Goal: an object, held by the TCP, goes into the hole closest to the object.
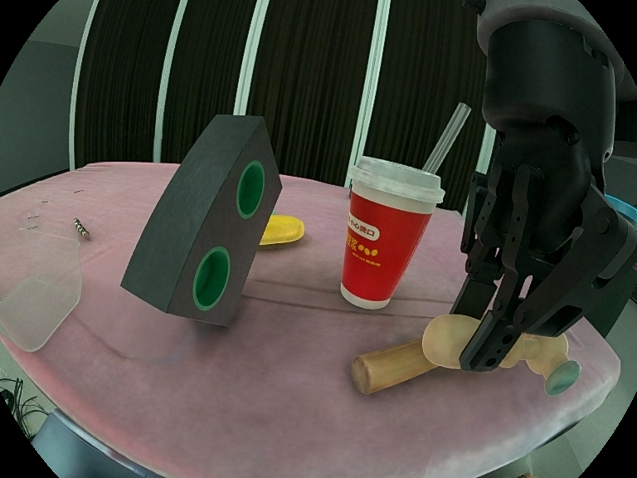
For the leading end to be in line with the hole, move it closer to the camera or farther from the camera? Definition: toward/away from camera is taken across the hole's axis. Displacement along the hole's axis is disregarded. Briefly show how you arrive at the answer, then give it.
Leading end at (426, 336), hole at (213, 279)
Gap along the axis ≈ 128.6 mm
Pushed straight in, it lands at (223, 282)
Its miss has a component of 10.8 px farther from the camera
Scale that way ≈ 0.76 px/mm
Offset = 10.8 / 0.76 = 14.2 mm
Final answer: closer
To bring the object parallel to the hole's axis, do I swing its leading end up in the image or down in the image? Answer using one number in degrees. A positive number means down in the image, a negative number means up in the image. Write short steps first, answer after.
Leading end at (426, 336)
50 mm back along its center line: (491, 346)
If it were straight, that would be at (491, 346)
The difference has a component of 0.2 px up in the image
At about 1.52 px/mm, that's 0.2 / 1.52 = 0.1 mm
Its rear end leans asin(0.1 / 50) = 0° that way
Final answer: 0
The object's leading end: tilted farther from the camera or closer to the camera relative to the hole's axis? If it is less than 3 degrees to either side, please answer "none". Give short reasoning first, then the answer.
If it were straight, the object would be seen about 112° from end-on
It's seen about 111° from end-on
Its rear end leans 112 - 111 = 1° closer to the camera, so its leading end points farther from the camera
Final answer: none
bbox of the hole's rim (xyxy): [195, 250, 228, 306]
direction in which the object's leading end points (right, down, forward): [-0.96, -0.23, 0.15]
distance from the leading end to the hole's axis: 14.2 mm
